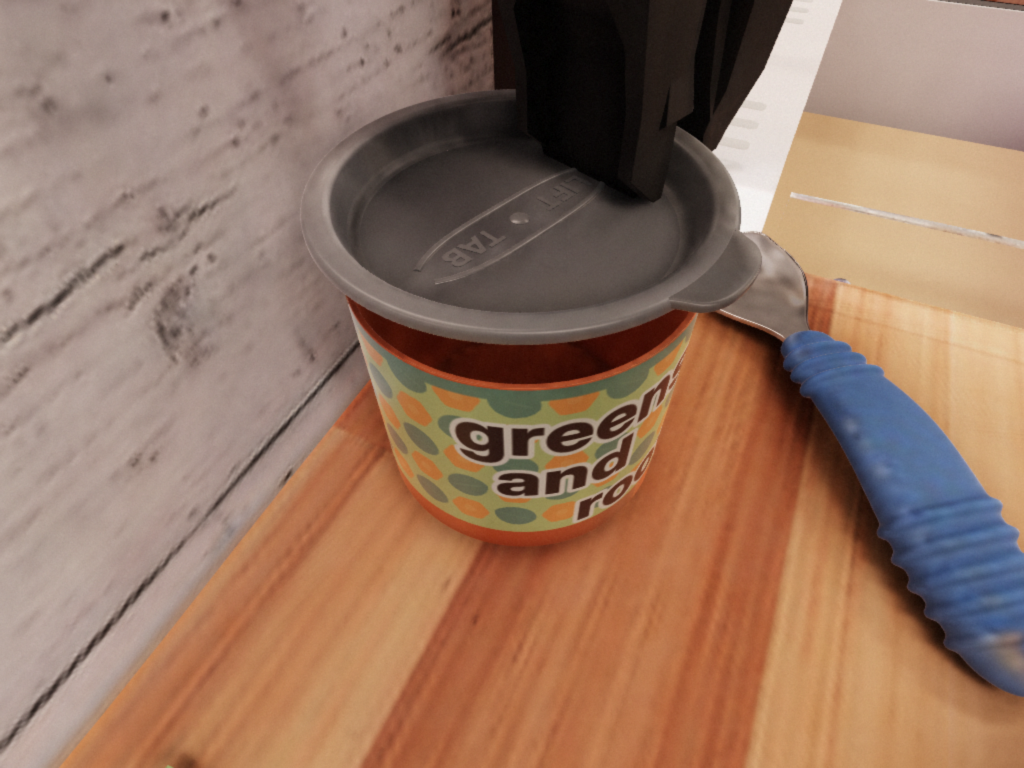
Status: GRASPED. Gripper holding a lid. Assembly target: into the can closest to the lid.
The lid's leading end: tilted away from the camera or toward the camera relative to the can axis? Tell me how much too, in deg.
0°
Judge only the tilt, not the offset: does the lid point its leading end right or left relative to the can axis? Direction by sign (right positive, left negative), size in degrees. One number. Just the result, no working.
0
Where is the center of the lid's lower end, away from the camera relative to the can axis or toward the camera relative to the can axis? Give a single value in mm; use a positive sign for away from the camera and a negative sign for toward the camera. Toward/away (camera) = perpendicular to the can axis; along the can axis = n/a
-4
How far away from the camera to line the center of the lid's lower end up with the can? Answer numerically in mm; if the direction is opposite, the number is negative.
4
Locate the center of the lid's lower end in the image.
(519, 220)
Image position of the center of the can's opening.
(523, 252)
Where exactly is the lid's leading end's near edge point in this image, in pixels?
(519, 339)
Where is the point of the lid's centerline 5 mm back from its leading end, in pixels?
(519, 193)
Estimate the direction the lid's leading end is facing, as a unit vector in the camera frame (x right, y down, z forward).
[0.00, 0.65, 0.76]
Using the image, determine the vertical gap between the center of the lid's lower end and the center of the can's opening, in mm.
9 mm
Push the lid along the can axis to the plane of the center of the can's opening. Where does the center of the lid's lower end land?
(519, 265)
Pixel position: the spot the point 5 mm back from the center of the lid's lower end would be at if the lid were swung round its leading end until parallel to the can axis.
(519, 193)
